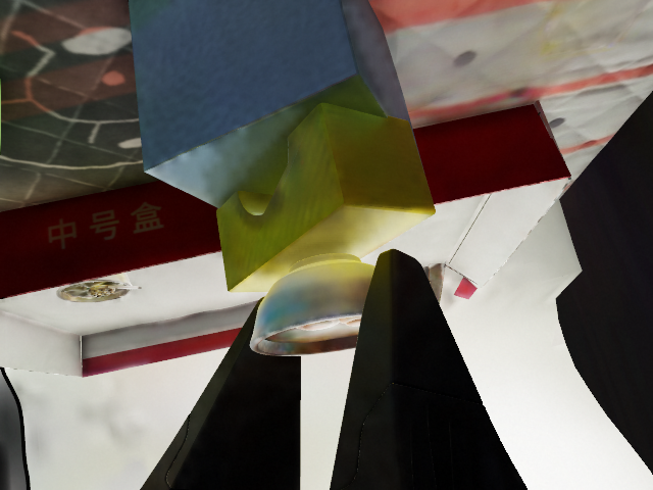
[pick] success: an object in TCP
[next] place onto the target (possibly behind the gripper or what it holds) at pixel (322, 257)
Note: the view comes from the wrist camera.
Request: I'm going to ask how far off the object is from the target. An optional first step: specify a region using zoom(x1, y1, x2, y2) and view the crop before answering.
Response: zoom(140, 100, 530, 490)
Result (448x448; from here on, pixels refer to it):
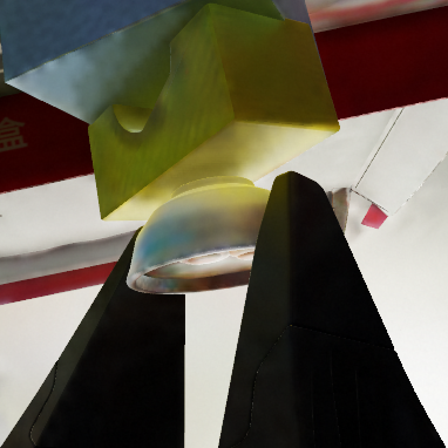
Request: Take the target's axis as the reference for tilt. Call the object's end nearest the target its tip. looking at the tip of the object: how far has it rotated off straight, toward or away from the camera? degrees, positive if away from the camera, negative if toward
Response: +2°
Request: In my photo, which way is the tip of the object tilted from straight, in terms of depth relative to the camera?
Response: Away from the camera
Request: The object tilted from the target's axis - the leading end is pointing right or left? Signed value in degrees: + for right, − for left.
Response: +3
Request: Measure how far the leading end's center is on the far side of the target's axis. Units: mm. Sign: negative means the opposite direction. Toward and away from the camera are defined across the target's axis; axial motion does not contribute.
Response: -2
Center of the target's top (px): [209, 181]
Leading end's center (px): [212, 191]
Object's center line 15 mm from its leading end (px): [222, 255]
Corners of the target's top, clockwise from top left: [98, 222], [235, 119], [344, 131], [193, 221]
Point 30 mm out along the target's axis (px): [236, 310]
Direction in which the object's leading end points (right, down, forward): [-0.15, -0.92, 0.37]
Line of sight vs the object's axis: 71°
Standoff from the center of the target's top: 3 mm
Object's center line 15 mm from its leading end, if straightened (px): [225, 255]
